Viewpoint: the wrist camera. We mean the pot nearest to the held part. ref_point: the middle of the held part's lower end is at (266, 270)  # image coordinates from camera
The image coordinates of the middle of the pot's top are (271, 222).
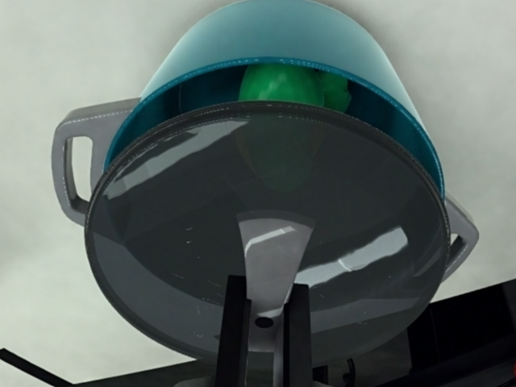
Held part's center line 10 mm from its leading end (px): (265, 295)
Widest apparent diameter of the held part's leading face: 361 px
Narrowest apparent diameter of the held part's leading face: 261 px
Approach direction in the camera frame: [0.07, -0.81, 0.59]
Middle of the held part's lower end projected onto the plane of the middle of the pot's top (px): (268, 232)
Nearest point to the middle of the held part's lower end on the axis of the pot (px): (268, 260)
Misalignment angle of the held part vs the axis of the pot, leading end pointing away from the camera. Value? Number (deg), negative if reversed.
4
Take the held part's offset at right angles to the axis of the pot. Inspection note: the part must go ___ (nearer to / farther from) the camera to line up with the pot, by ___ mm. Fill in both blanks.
Nearer to, 5 mm
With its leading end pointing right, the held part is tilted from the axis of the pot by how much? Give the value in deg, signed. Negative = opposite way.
-1
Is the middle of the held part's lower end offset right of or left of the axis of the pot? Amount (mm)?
1 mm left
